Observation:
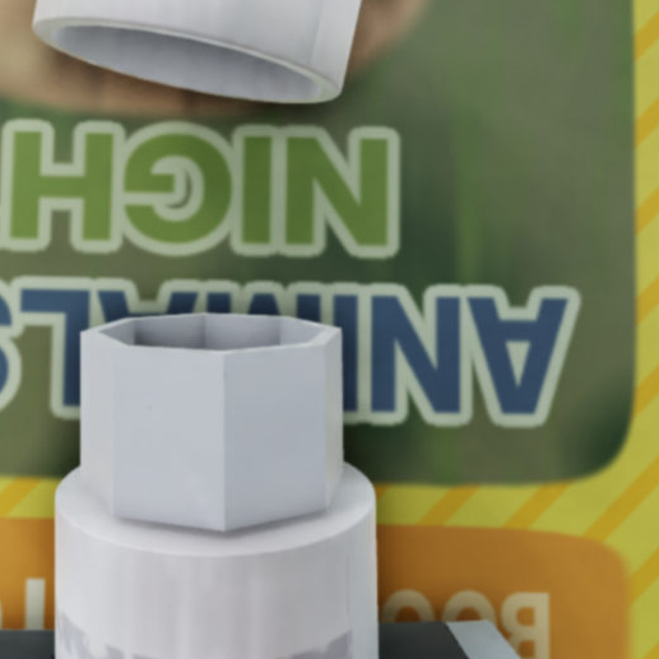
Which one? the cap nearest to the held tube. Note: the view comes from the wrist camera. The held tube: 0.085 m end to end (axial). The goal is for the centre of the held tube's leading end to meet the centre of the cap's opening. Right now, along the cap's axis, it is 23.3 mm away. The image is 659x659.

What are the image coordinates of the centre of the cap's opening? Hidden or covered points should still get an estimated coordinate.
(186, 67)

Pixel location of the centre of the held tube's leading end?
(212, 329)

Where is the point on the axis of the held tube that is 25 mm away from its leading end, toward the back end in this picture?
(215, 606)

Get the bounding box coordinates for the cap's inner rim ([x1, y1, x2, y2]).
[52, 25, 321, 100]

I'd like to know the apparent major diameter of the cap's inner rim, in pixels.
274 px

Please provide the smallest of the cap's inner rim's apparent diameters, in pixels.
48 px

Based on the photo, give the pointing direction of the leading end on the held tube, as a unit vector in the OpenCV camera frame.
[-0.01, -1.00, 0.04]

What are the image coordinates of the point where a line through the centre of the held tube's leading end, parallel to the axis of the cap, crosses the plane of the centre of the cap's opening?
(262, 81)

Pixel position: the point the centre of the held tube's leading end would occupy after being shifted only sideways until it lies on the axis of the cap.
(136, 313)

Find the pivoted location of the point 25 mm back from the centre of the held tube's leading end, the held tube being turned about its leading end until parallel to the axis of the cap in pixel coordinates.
(158, 598)

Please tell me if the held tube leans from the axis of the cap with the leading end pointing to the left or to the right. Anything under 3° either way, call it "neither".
Left

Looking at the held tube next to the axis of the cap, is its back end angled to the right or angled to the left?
Right

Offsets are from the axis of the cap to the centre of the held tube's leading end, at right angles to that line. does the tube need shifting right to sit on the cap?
no

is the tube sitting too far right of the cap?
yes

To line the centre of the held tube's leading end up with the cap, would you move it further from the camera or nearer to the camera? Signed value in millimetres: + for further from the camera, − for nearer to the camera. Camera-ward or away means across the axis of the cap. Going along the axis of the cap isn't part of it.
0

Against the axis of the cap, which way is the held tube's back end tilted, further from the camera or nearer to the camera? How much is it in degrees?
Nearer, 1°

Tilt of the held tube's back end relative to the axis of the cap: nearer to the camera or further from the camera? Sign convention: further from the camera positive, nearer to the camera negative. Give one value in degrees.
-1

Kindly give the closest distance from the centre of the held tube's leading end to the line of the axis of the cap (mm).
7 mm

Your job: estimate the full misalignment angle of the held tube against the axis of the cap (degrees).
12°
